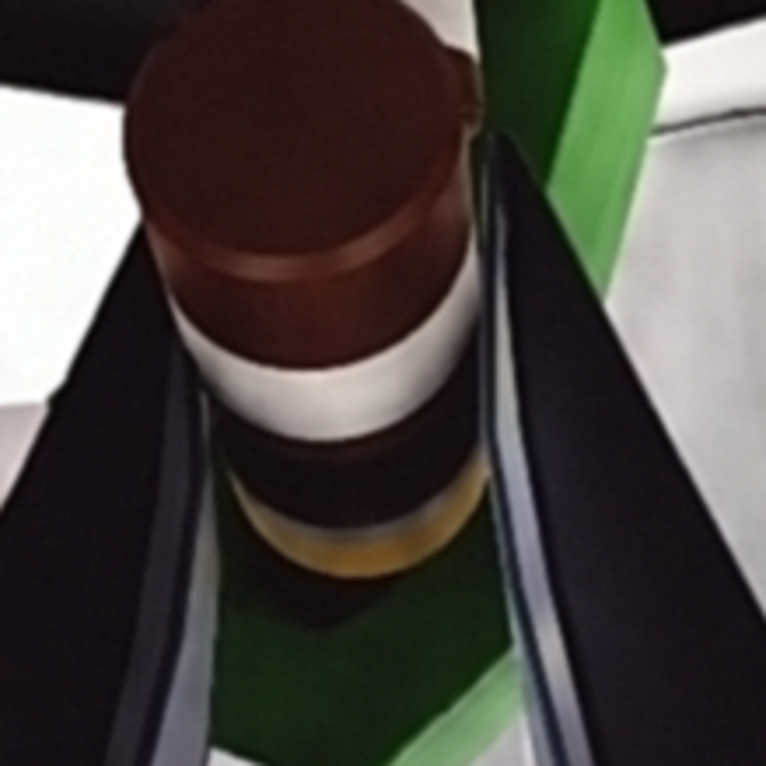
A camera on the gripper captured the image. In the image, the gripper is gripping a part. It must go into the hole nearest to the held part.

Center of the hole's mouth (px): (298, 487)
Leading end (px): (361, 444)
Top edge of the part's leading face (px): (365, 319)
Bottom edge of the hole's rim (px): (295, 629)
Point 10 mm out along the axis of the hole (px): (263, 476)
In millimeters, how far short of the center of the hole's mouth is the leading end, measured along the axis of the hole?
Unclear from nearly end-on: about 18 to 36 mm. A side view would help.
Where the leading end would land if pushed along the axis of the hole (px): (428, 475)
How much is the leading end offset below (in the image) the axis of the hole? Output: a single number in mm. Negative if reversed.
-0.7
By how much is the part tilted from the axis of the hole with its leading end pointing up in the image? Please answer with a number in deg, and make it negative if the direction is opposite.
-15
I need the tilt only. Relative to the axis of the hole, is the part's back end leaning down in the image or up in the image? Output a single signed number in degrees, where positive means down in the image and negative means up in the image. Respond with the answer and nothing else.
-15
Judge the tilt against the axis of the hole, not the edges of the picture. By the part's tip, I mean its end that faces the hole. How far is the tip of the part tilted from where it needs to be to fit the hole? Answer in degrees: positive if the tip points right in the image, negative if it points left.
-7°
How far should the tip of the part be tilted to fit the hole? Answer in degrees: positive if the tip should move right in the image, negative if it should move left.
+7°
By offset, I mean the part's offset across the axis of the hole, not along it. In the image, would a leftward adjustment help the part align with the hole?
Yes
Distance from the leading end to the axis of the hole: 9.4 mm
